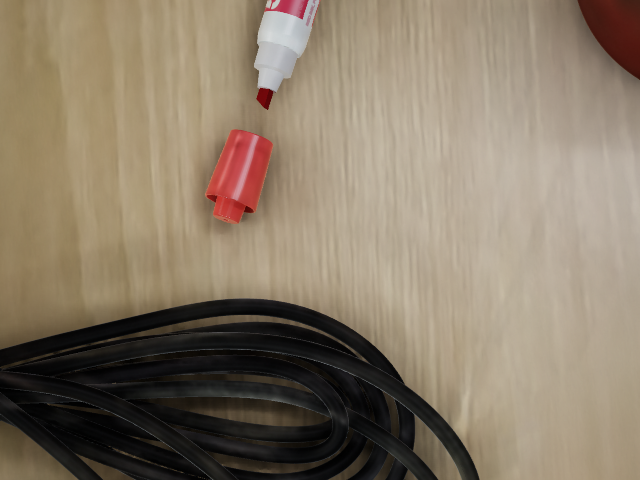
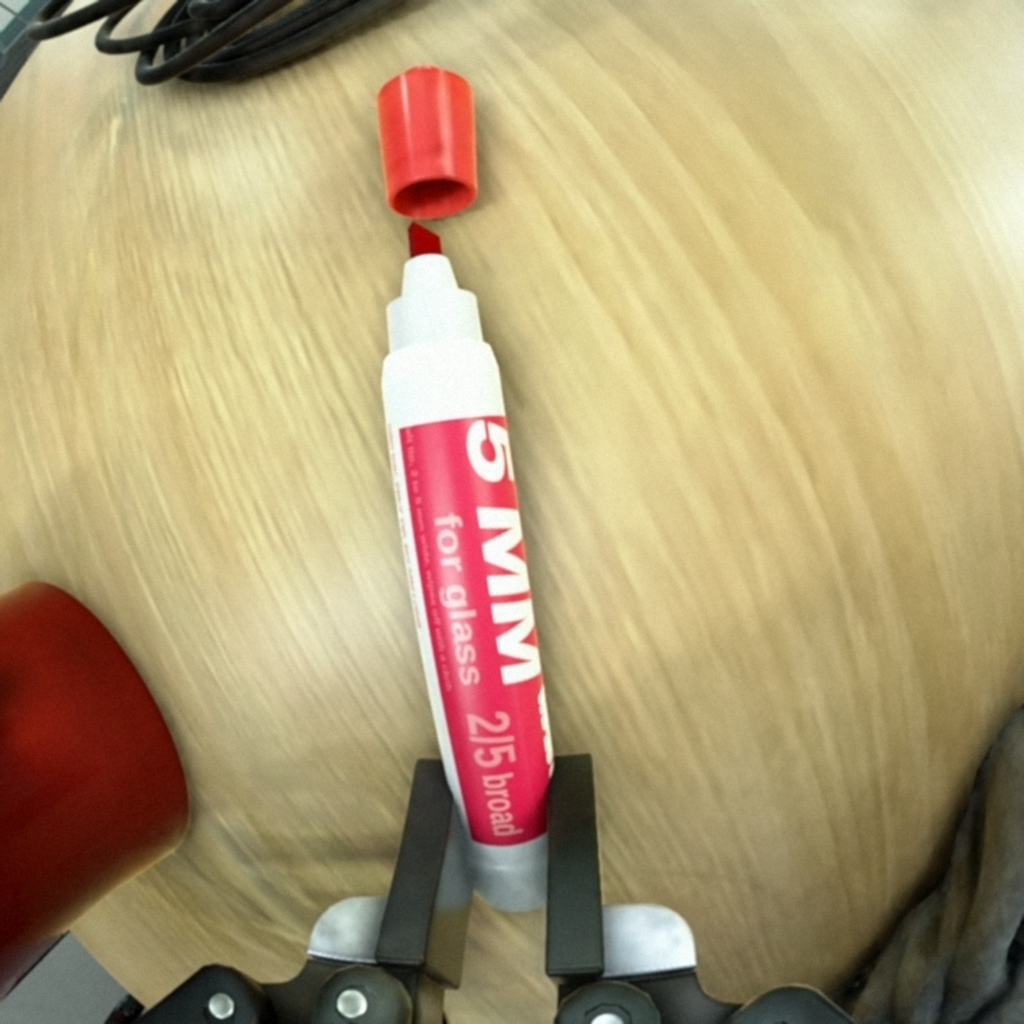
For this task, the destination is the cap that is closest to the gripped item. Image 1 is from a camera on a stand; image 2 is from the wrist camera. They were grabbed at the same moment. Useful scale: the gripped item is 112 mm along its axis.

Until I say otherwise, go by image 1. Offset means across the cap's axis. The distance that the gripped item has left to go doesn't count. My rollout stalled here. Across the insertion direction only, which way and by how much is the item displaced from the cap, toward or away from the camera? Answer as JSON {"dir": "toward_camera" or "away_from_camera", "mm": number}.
{"dir": "toward_camera", "mm": 8.0}

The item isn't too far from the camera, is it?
No, it isn't.
